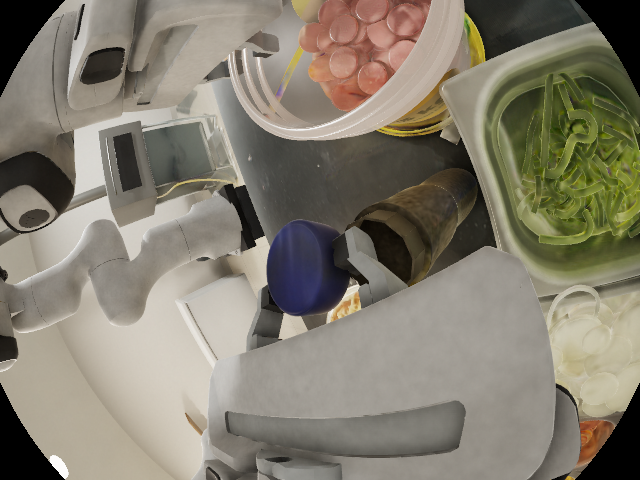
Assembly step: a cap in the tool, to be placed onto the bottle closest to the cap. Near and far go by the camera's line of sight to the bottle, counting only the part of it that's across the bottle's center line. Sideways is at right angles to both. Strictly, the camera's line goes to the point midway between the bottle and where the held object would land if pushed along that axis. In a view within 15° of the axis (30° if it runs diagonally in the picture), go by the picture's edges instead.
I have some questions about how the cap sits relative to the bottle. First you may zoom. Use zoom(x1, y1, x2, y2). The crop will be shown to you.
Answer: zoom(220, 170, 430, 380)
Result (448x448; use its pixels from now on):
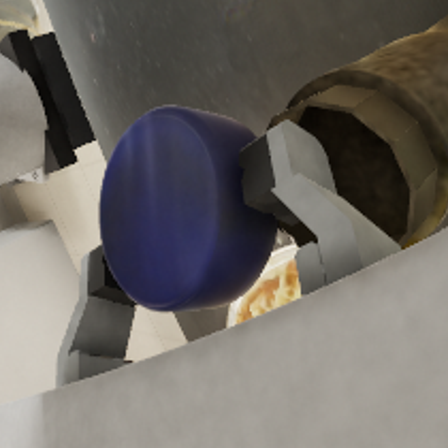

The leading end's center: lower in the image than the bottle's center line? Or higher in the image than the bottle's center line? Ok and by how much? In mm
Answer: higher, 15.3 mm

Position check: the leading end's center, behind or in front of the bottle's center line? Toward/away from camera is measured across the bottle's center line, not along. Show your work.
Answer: Leading end at (204, 211), bottle at (329, 190)
Gap along the axis ≈ 15.6 mm
Pushed straight on, it lands at (238, 190)
Its miss has a component of 74.0 px away from the viewer
Scale that way ≈ 2.44 px/mm
Offset = 74.0 / 2.44 = 30.3 mm
Answer: behind

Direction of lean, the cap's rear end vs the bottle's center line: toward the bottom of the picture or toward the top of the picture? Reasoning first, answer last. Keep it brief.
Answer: Leading end at (204, 211)
20 mm back along its center line: (150, 207)
If it were straight, that would be at (154, 242)
The difference has a component of 30.0 px toward the top of the picture
At about 3.7 px/mm, that's 30.0 / 3.7 = 8.1 mm
Its rear end leans asin(8.1 / 20) = 24° that way, so its leading end points toward the bottom of the picture
Answer: up

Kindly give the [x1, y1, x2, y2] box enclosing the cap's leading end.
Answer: [146, 115, 281, 307]

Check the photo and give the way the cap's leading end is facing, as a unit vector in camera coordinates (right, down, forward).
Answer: [0.71, 0.13, 0.69]

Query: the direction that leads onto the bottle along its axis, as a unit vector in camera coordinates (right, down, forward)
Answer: [0.67, -0.35, 0.66]
